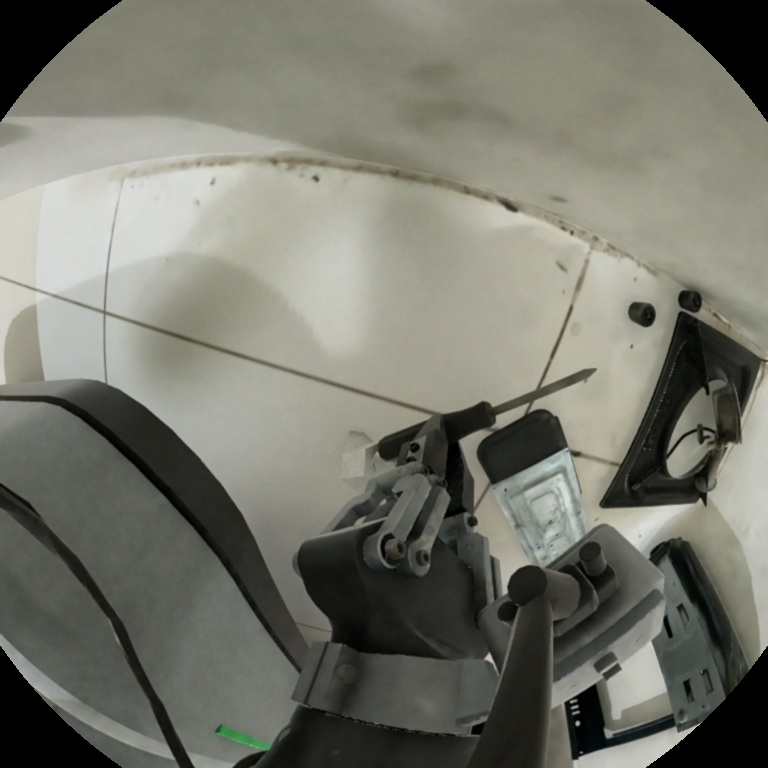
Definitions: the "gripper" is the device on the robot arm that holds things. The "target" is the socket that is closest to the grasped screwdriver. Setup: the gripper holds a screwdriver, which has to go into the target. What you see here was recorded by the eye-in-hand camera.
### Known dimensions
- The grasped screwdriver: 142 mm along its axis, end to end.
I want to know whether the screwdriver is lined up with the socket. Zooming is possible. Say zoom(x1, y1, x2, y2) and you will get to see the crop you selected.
zoom(330, 400, 460, 530)
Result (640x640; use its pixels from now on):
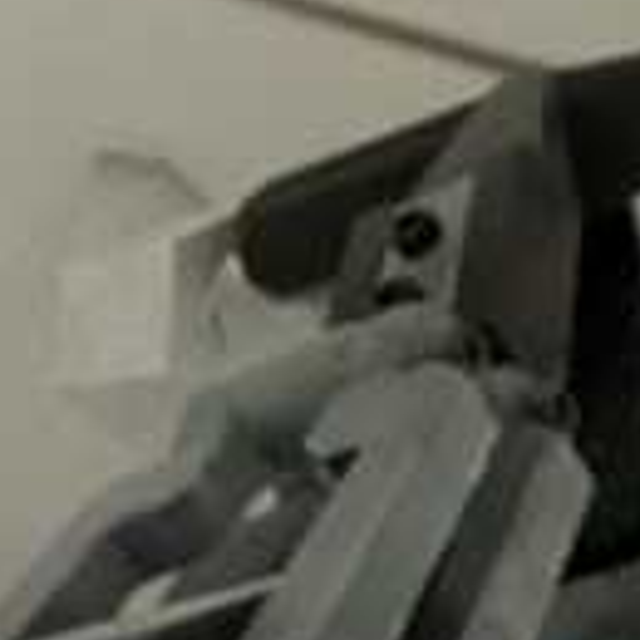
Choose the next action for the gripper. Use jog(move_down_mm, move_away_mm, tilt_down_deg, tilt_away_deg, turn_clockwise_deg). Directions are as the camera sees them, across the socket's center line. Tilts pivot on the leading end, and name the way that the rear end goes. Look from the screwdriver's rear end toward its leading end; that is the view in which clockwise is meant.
jog(9.6, -1.6, 4, -9, 0)
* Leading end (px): [267, 250]
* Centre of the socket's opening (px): [261, 322]
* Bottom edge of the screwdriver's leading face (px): [282, 307]
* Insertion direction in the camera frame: [-0.63, 0.30, 0.71]
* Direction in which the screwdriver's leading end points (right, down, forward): [-0.73, 0.37, 0.58]
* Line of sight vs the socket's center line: 40°
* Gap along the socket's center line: 2 mm
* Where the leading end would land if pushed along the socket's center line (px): [255, 252]
